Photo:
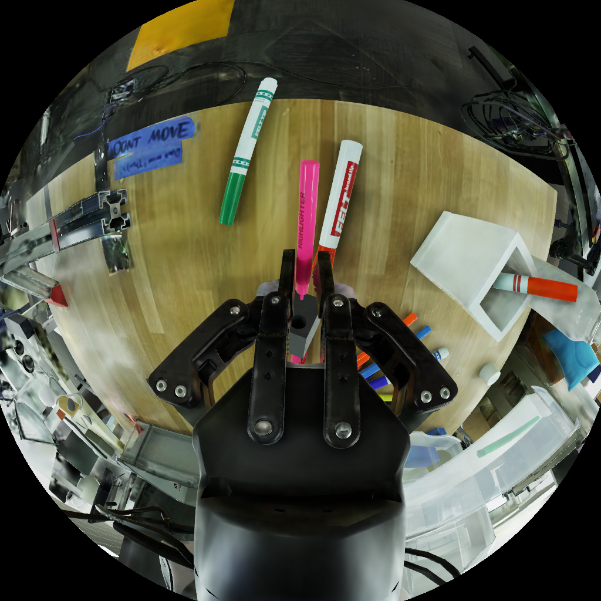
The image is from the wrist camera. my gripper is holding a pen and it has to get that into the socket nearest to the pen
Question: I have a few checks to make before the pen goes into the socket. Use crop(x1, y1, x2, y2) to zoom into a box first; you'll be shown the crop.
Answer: crop(250, 240, 350, 340)
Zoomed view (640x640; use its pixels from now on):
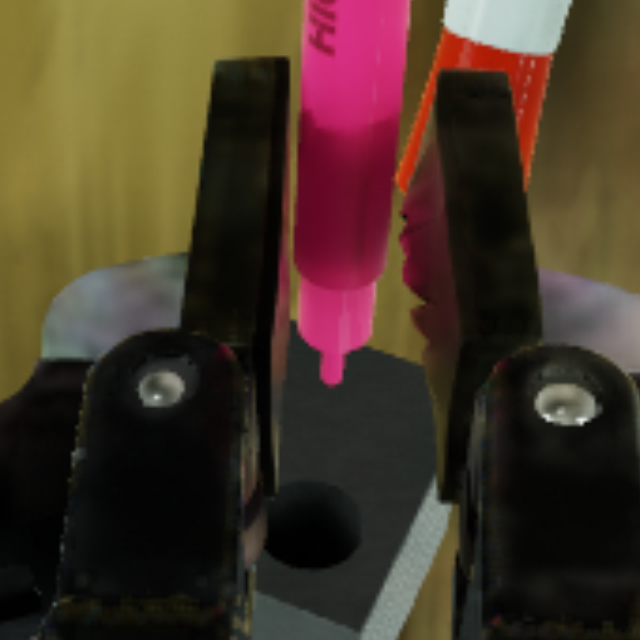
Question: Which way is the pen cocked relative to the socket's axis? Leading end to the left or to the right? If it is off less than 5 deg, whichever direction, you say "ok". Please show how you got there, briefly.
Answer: Leading end at (331, 381)
30 mm back along its center line: (343, 185)
If it were straight, that would be at (351, 185)
The difference has a component of 7.7 px to the left
At about 10.1 px/mm, that's 7.7 / 10.1 = 0.8 mm
Its rear end leans asin(0.8 / 30) = 2° that way, so its leading end points to the right
Answer: ok
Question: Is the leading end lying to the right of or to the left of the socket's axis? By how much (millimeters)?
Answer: 0.9 mm right
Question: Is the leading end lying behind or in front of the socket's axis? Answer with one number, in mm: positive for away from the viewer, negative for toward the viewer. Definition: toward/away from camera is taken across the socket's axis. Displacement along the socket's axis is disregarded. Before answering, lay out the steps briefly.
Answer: Leading end at (331, 381), socket at (309, 524)
Gap along the axis ≈ 10.5 mm
Pushed straight in, it lands at (325, 438)
Its miss has a component of 87.2 px away from the viewer
Scale that way ≈ 6.83 px/mm
Offset = 87.2 / 6.83 = 12.8 mm
Answer: 12.8
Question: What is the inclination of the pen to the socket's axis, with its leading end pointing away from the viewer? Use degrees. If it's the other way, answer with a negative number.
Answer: 0
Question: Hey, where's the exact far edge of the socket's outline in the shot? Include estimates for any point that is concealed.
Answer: (313, 480)
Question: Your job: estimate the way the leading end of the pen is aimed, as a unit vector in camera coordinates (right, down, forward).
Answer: [-0.04, 0.64, 0.77]
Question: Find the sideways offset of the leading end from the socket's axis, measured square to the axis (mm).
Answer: 12.8
